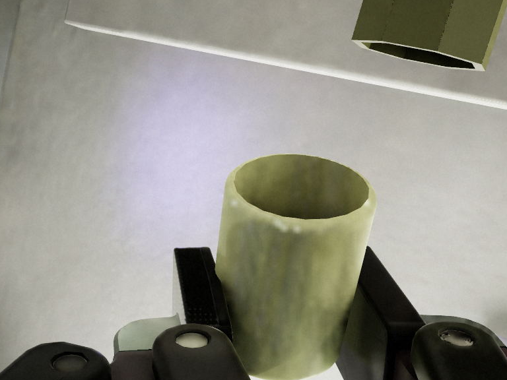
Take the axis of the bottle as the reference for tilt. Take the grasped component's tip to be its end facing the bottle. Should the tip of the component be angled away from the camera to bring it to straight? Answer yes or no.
yes
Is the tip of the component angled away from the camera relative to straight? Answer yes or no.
no
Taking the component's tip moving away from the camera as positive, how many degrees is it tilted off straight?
-26°
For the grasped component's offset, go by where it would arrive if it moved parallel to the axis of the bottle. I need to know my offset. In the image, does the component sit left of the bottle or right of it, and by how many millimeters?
Left of it, 11.6 mm
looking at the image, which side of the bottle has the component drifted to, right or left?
left
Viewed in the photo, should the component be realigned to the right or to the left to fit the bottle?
Right
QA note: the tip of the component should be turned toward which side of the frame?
Right
